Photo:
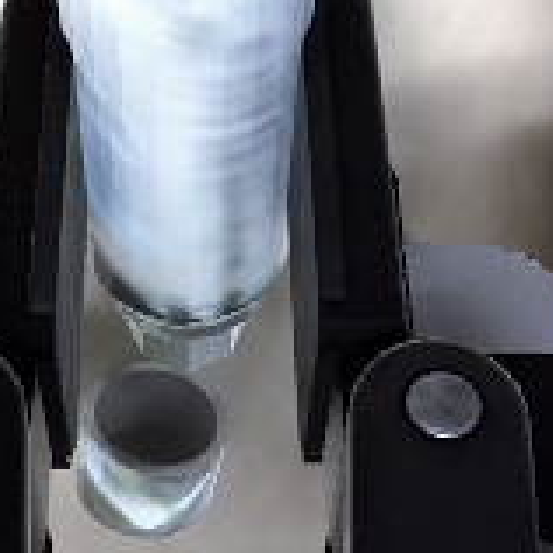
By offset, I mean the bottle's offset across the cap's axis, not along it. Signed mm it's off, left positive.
-1.1 mm
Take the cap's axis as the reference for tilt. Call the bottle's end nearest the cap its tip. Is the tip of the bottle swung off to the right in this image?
Yes.
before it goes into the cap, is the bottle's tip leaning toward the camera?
no
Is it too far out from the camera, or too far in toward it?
Too far out from the camera, 3.5 mm.
